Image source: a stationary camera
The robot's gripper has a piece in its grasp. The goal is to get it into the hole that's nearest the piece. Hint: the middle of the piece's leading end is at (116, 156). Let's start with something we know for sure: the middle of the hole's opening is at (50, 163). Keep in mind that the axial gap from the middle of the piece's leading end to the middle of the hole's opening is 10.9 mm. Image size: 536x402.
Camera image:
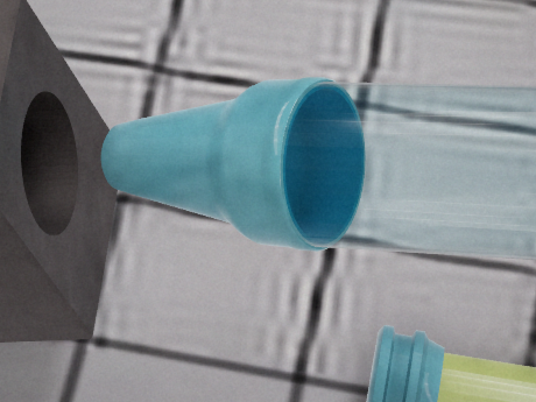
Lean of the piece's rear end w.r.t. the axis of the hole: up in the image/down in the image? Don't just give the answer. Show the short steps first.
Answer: Leading end at (116, 156)
50 mm back along its center line: (345, 165)
If it were straight, that would be at (369, 139)
The difference has a component of 24.0 px down in the image
At about 5.52 px/mm, that's 24.0 / 5.52 = 4.3 mm
Its rear end leans asin(4.3 / 50) = 5° that way, so its leading end points up in the image
So: Down
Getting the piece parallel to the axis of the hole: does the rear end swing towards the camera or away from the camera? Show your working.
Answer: If it were straight, the piece would be seen about 68° from end-on
It's seen about 55° from end-on
Its rear end leans 68 - 55 = 13° towards the camera, so its leading end points away from the camera
So: Away
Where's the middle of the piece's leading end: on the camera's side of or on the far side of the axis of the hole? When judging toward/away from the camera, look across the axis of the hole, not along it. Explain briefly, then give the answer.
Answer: Leading end at (116, 156), hole at (50, 163)
Gap along the axis ≈ 10.9 mm
Pushed straight in, it lands at (63, 160)
Its miss has a component of 13.6 px away from the camera
Scale that way ≈ 2.03 px/mm
Offset = 13.6 / 2.03 = 6.7 mm
So: Far side
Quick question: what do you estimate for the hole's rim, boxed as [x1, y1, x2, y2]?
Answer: [20, 91, 78, 235]
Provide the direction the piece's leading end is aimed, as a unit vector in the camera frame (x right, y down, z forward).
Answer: [-0.82, -0.07, 0.56]
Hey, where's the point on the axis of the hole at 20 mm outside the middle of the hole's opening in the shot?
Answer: (148, 157)
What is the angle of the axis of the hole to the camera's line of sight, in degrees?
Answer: 67°
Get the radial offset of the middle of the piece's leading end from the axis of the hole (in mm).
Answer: 6.7 mm
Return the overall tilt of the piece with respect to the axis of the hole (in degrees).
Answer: 14°
